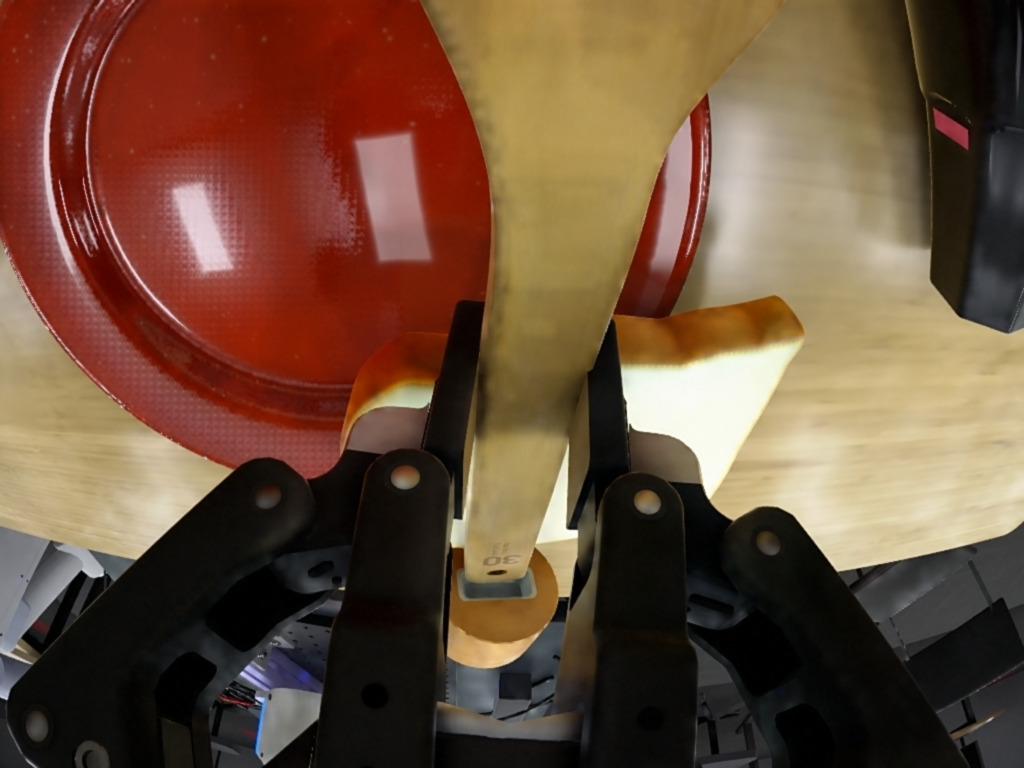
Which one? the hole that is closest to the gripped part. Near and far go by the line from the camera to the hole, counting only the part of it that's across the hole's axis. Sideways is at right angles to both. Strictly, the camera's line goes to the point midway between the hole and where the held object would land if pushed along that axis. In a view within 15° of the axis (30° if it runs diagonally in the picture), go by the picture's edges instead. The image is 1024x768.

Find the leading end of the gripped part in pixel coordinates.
[494, 573]

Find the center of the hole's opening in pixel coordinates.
[496, 583]

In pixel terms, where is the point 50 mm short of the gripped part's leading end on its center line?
[502, 530]

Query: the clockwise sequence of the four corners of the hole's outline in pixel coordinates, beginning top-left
[460, 569], [527, 568], [533, 596], [464, 598]

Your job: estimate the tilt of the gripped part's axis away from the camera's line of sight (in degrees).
17°

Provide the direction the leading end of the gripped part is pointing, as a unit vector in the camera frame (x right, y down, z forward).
[-0.08, 0.60, 0.80]

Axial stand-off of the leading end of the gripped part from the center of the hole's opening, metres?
0.0017 m

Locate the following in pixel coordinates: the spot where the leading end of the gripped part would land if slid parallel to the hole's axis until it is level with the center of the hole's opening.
[493, 575]

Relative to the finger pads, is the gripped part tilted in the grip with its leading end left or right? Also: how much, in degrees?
0°

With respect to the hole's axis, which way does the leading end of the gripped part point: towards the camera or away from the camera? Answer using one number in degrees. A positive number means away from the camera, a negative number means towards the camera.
15

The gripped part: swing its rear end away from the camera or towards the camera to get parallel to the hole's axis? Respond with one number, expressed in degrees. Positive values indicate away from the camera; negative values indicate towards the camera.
15

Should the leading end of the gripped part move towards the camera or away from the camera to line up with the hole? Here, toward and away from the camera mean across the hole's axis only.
towards

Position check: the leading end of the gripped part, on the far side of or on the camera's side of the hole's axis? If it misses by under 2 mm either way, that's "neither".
far side

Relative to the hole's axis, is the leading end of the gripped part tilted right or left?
right

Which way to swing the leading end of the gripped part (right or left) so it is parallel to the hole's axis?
left
